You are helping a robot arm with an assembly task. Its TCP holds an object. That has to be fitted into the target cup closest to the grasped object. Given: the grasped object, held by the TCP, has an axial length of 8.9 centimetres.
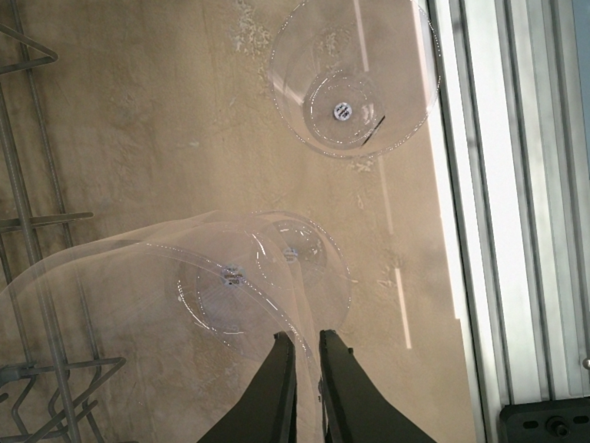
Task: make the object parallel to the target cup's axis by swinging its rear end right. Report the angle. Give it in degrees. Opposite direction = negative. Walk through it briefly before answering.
Leading end at (234, 273)
50 mm back along its center line: (201, 326)
If it were straight, that would be at (194, 311)
The difference has a component of 5.5 px right
At about 2.85 px/mm, that's 5.5 / 2.85 = 1.9 mm
Its rear end leans asin(1.9 / 50) = 2° that way, so its leading end points left
Answer: -2
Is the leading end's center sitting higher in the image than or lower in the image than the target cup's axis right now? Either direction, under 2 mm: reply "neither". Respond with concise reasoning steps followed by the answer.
Leading end at (234, 273), target cup at (271, 289)
Gap along the axis ≈ 11.4 mm
Pushed straight in, it lands at (240, 268)
Its miss has a component of 20.2 px up in the image
Scale that way ≈ 1.88 px/mm
Offset = 20.2 / 1.88 = 10.7 mm
Answer: Higher
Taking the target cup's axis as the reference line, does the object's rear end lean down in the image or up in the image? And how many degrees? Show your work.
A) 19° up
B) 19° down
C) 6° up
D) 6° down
Leading end at (234, 273)
50 mm back along its center line: (201, 326)
If it were straight, that would be at (194, 311)
The difference has a component of 15.9 px down in the image
At about 2.84 px/mm, that's 15.9 / 2.84 = 5.6 mm
Its rear end leans asin(5.6 / 50) = 6° that way, so its leading end points up in the image
Answer: D
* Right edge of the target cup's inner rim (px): (347, 291)
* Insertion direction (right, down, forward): [0.09, -0.10, 0.99]
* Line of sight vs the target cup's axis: 20°
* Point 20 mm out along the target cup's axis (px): (264, 302)
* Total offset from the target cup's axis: 19.4 mm
